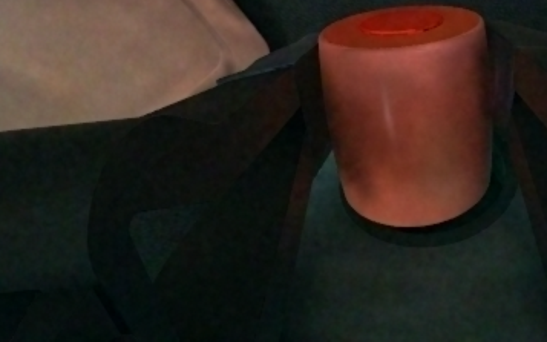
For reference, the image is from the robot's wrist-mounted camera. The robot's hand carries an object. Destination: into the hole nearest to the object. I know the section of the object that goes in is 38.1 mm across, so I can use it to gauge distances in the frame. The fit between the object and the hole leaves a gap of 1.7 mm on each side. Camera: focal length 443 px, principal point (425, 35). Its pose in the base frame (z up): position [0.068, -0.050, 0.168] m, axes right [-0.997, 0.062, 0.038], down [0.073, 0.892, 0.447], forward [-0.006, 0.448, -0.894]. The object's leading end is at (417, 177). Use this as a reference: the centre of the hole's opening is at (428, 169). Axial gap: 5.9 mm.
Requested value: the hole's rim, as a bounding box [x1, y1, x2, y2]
[352, 121, 505, 233]
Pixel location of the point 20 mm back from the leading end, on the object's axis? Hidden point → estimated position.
(409, 104)
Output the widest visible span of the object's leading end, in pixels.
148
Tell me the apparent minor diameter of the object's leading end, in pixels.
87
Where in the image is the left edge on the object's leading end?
(344, 186)
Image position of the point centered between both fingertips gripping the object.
(409, 49)
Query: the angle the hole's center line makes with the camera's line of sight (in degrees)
46.6
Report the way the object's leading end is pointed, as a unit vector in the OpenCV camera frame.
[0.08, 0.96, 0.28]
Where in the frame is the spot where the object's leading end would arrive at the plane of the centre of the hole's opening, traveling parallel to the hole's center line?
(419, 194)
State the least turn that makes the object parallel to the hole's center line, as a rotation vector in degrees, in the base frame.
[-10, 0, 1]
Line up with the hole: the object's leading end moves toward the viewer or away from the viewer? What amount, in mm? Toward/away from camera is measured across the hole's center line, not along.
9 mm away
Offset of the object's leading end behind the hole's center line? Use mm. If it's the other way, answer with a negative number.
-9
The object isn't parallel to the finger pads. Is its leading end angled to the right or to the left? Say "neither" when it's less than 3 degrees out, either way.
neither
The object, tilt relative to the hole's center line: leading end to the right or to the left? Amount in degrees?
1.3 degrees left
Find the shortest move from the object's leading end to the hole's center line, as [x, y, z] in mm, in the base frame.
[-2.6, -0.1, -8.8]
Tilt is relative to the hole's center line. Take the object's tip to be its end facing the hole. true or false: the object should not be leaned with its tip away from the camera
false
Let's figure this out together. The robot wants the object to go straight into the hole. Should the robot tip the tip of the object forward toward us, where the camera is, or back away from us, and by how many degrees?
Back away from us, 10.3 degrees.
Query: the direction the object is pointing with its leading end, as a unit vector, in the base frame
[-0.02, 0.98, 0.18]
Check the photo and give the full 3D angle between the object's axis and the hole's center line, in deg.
10.4
